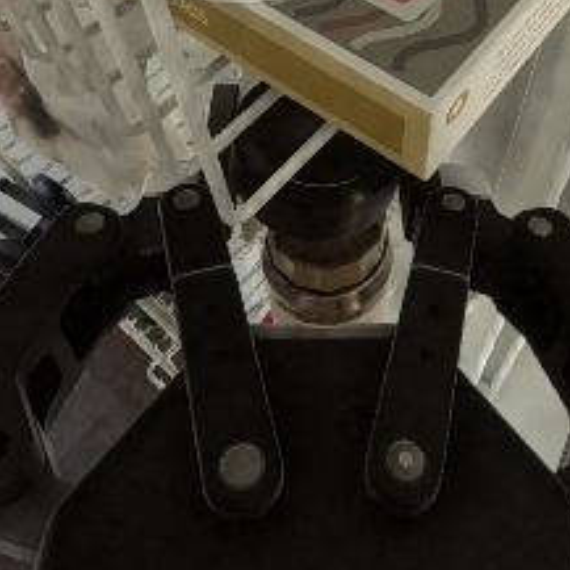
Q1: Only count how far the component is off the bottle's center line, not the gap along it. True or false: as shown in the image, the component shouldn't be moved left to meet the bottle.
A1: True
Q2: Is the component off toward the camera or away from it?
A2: toward
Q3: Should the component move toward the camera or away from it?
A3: away
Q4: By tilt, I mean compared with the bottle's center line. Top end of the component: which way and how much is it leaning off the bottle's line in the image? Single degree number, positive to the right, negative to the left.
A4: 4.5°
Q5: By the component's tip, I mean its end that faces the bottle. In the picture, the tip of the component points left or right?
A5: left
